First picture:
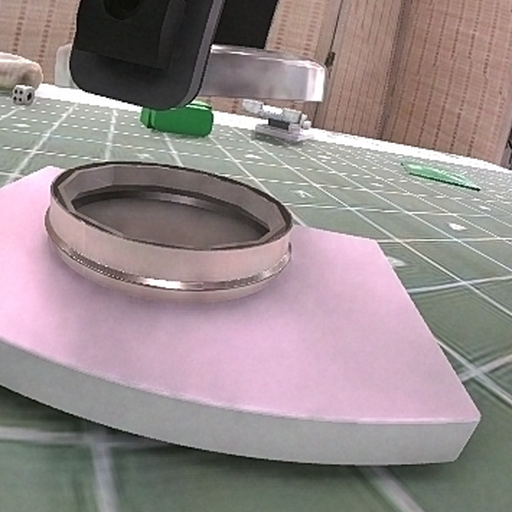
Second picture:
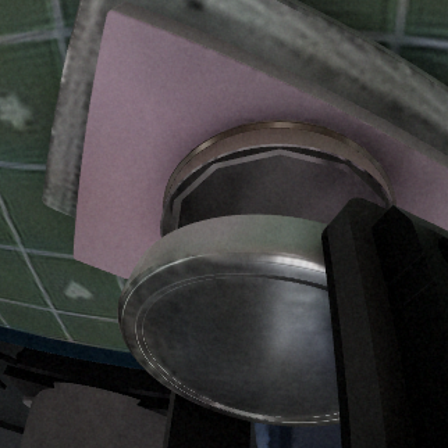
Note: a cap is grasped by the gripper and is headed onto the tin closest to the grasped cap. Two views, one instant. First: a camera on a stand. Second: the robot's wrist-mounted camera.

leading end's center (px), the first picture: (189, 90)
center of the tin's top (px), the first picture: (173, 195)
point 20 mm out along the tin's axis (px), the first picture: (185, 119)
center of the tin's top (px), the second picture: (278, 247)
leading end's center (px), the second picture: (275, 333)
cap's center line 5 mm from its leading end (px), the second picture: (271, 351)
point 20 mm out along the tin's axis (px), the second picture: (277, 308)
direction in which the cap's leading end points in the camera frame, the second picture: [0.21, -0.55, 0.81]
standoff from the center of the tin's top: 27.1 mm
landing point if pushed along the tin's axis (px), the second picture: (277, 245)
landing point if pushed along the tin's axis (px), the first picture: (171, 194)
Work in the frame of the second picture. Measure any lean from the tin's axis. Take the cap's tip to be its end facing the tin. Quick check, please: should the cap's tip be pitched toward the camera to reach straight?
Yes
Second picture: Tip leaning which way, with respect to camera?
Away from the camera.
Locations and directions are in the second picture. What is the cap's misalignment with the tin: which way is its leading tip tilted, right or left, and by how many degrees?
Right, 7 degrees
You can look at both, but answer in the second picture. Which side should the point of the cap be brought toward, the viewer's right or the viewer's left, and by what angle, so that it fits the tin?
The viewer's left, 7°
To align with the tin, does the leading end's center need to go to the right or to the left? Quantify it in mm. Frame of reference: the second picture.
right, 0.3 mm
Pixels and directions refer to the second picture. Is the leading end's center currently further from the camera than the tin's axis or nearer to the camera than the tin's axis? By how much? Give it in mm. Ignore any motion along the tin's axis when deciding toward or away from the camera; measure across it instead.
nearer, 0.6 mm
